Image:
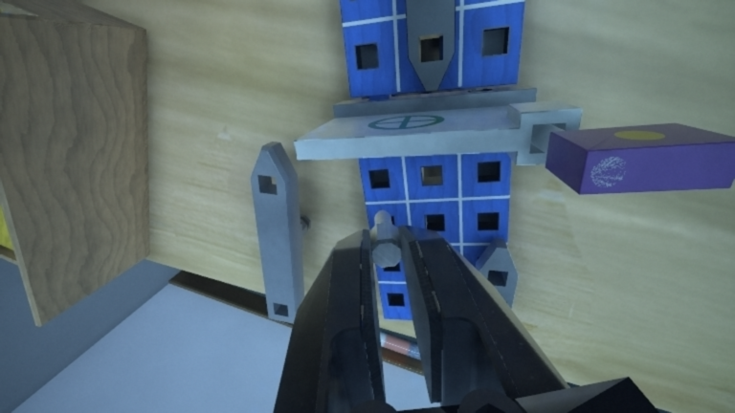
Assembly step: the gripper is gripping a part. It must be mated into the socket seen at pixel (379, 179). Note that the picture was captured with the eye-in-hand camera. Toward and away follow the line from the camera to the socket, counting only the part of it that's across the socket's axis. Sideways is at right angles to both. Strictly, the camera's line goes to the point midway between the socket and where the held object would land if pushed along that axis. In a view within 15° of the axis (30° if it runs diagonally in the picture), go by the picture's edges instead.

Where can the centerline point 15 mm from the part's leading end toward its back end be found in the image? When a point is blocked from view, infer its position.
(384, 234)

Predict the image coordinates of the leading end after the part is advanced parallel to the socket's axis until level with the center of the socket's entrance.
(388, 199)

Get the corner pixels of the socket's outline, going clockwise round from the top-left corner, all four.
(369, 171), (387, 169), (389, 187), (371, 188)

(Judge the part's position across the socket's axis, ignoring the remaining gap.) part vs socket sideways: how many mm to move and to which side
7 mm, left

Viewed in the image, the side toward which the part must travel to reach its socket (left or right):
Left

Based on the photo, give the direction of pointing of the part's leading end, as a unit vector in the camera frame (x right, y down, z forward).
[-0.01, -0.46, 0.89]

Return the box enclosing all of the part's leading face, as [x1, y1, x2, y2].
[375, 208, 388, 220]

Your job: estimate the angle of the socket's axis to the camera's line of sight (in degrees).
23

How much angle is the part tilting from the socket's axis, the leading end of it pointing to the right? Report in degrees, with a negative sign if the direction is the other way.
-13

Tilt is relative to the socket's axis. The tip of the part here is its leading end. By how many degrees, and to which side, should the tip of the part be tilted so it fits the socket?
13° to the right

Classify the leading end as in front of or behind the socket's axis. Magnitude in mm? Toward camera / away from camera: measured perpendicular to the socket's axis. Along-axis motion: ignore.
7 mm behind

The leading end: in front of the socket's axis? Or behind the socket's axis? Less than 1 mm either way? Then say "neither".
behind

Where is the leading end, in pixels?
(382, 214)

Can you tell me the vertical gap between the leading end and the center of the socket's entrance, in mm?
15
